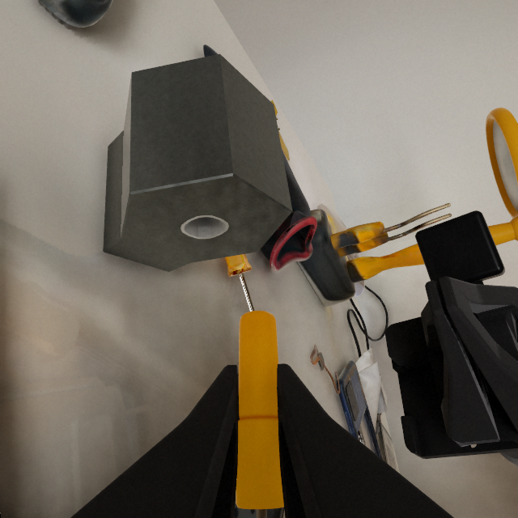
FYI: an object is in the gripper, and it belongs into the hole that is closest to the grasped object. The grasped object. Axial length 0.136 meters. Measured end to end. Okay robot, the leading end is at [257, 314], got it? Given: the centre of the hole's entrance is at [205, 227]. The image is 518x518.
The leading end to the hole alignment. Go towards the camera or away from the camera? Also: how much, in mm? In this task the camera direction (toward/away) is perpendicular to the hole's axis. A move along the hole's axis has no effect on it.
1 mm away
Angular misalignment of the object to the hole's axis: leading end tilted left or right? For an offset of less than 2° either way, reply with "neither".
right
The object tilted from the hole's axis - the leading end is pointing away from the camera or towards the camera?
away
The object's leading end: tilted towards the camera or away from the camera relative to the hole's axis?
away
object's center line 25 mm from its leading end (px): [259, 398]
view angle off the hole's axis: 61°
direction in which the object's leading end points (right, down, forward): [-0.02, -0.90, 0.44]
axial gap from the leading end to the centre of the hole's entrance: 33 mm
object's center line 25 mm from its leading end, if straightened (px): [267, 398]
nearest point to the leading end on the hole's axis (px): [211, 319]
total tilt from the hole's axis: 6°
